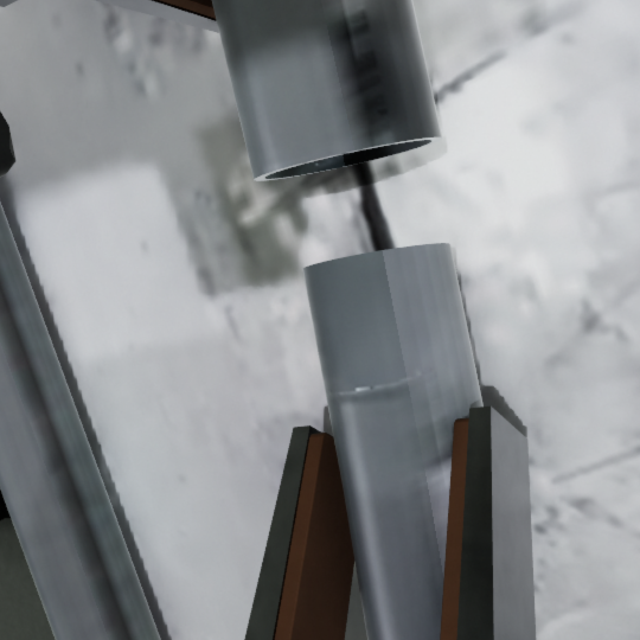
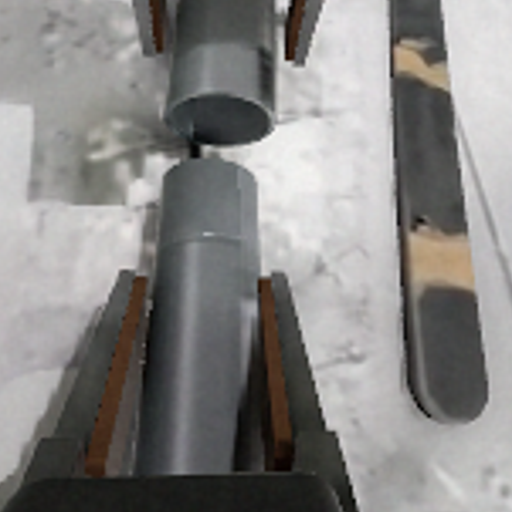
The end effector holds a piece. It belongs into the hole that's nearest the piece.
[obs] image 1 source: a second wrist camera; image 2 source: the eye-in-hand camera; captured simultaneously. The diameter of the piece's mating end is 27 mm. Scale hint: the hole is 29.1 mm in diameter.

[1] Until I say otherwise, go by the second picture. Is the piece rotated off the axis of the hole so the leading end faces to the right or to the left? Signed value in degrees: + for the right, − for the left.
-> -1
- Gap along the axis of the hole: 18 mm
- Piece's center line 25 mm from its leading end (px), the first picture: (400, 394)

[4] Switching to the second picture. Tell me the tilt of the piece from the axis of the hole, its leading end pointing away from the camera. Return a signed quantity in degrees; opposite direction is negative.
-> 9
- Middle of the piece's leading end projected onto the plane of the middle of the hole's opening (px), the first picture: (353, 158)
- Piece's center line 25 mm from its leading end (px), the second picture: (205, 270)
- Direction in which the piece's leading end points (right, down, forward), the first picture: [-0.17, -0.98, 0.07]
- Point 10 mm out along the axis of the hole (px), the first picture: (361, 214)
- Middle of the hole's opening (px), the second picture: (220, 120)
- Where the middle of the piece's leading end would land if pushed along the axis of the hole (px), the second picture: (213, 128)
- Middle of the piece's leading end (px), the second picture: (209, 184)
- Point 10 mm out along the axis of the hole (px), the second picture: (218, 151)
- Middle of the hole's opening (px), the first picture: (348, 157)
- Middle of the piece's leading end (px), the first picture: (377, 256)

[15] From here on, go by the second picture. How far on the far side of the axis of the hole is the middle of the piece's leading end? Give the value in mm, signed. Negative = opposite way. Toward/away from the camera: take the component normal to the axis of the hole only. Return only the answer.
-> 5

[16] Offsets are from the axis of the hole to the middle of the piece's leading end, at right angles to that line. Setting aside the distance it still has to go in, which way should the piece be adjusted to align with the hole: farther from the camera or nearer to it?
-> Nearer

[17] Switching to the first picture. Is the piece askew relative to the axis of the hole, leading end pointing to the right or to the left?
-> Right
